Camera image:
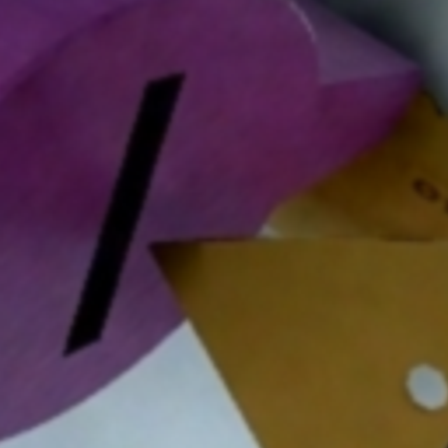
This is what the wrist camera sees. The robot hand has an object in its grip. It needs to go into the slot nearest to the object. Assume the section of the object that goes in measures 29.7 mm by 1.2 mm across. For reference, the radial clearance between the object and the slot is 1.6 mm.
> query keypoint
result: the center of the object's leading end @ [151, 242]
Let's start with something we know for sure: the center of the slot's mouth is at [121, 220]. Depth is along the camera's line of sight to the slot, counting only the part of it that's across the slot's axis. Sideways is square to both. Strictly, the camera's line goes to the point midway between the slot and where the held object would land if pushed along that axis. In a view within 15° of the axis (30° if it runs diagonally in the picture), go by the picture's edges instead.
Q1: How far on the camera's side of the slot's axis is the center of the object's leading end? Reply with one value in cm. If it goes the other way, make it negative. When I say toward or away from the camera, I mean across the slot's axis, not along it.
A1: -0.39

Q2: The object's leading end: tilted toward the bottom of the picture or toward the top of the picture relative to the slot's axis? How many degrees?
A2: Up, 0.7°

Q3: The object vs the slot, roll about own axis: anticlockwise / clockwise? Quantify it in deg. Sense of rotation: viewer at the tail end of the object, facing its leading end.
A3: Clockwise, 8.2°

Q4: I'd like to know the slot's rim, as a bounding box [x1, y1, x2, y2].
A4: [61, 71, 186, 359]

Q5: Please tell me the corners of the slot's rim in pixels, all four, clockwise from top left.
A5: [147, 82], [186, 71], [99, 340], [61, 359]

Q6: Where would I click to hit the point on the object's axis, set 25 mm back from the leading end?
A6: [367, 381]

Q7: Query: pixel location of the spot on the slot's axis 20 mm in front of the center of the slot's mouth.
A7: [301, 331]

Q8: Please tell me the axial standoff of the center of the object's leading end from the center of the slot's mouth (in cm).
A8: 0.17 cm

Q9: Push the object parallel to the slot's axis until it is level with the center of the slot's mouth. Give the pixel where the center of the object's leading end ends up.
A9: [136, 233]
